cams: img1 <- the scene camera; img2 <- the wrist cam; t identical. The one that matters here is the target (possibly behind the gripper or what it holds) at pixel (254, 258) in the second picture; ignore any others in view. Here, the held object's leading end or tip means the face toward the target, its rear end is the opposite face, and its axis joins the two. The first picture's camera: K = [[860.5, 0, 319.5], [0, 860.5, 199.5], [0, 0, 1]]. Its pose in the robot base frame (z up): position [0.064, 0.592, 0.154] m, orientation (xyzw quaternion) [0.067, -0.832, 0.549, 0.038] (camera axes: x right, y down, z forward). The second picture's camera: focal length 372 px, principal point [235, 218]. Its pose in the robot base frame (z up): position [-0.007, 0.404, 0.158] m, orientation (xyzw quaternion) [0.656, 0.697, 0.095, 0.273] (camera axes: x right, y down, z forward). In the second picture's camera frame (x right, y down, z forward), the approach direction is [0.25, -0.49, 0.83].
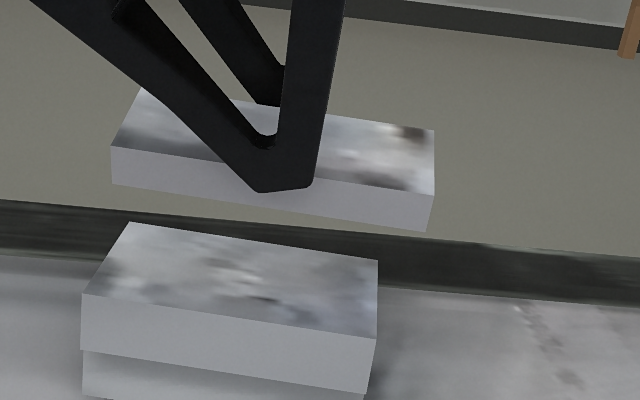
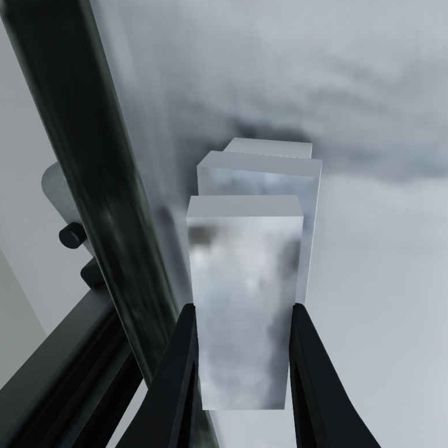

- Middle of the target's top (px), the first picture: [242, 275]
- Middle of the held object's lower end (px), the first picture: [276, 174]
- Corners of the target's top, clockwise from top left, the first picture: [128, 220], [379, 259], [377, 340], [79, 293]
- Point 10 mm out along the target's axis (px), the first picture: [245, 243]
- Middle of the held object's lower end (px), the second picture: [243, 303]
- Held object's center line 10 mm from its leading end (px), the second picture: [243, 326]
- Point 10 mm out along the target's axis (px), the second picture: [248, 272]
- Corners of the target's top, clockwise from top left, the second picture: [195, 165], [320, 176], [302, 335], [205, 316]
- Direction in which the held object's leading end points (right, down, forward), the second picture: [0.00, -0.51, 0.86]
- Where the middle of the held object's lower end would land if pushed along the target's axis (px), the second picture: [263, 246]
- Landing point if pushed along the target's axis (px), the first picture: [262, 284]

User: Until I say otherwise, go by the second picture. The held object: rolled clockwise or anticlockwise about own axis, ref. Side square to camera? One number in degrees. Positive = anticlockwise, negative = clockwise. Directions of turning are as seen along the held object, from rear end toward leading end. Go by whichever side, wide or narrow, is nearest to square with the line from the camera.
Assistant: -1

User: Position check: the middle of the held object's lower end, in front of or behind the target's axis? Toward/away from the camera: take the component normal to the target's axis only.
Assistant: In front

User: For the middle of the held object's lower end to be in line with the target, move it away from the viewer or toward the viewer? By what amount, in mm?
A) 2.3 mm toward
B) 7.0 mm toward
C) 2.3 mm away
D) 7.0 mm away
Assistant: D

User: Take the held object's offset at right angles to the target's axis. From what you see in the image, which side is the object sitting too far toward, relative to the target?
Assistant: The right

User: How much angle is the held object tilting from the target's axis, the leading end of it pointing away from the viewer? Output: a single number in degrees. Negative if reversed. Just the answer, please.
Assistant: 4

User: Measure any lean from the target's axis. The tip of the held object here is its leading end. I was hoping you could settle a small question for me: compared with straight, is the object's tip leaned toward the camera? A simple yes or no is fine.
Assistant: No

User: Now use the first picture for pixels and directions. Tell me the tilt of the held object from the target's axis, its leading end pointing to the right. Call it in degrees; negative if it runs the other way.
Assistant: 1
